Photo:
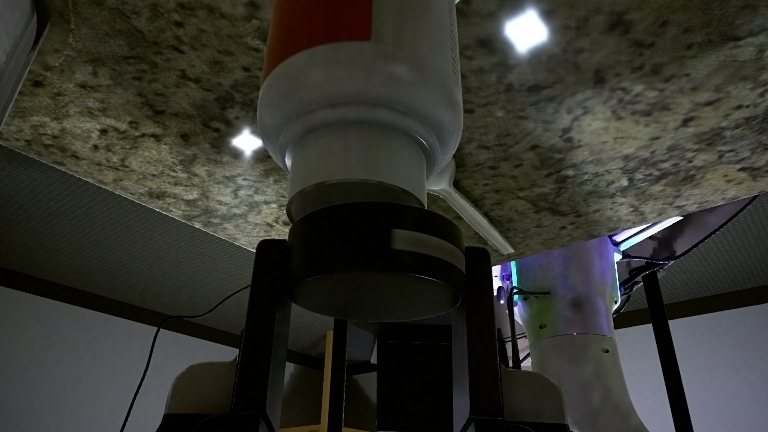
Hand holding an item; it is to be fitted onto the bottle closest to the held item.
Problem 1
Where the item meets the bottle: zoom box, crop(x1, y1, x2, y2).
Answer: crop(200, 110, 500, 410)
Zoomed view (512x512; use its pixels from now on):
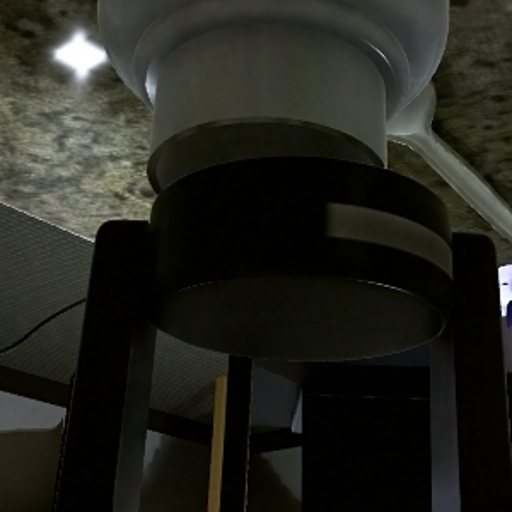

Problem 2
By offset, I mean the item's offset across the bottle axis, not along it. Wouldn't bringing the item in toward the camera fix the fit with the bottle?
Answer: Yes

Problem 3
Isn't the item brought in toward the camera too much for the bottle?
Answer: No

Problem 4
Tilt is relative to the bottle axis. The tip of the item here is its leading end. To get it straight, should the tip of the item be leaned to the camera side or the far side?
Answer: Lean it 3° to the far side.

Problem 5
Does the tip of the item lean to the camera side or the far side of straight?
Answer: It leans to the camera side, by 3°.
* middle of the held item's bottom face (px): (301, 221)
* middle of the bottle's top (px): (267, 181)
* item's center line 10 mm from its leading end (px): (299, 292)
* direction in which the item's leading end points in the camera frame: [0.02, -0.90, 0.43]
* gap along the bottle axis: 3.5 mm
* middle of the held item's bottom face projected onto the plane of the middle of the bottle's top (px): (301, 198)
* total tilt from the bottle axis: 3°
